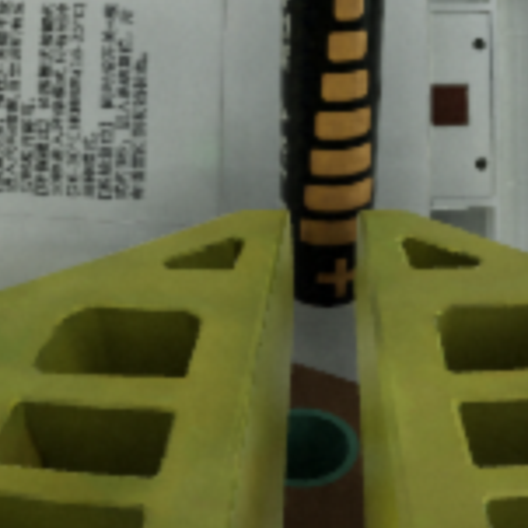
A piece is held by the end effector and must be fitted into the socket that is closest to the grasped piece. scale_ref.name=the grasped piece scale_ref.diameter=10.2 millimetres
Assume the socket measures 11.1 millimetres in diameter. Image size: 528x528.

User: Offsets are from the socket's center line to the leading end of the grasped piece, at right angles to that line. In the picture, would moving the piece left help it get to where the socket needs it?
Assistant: Yes

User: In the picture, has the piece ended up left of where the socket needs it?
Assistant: No

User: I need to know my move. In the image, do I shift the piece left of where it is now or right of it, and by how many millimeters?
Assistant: Left of it, 2.6 mm

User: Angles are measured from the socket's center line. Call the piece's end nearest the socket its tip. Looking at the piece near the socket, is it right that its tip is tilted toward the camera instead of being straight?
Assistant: Yes

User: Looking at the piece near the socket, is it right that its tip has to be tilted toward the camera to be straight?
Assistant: No

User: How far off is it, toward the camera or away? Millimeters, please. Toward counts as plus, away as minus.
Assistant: -4.2 mm

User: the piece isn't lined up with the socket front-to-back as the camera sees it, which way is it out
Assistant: back, away from the camera

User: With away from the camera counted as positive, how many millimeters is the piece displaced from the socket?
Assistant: 4.2 mm
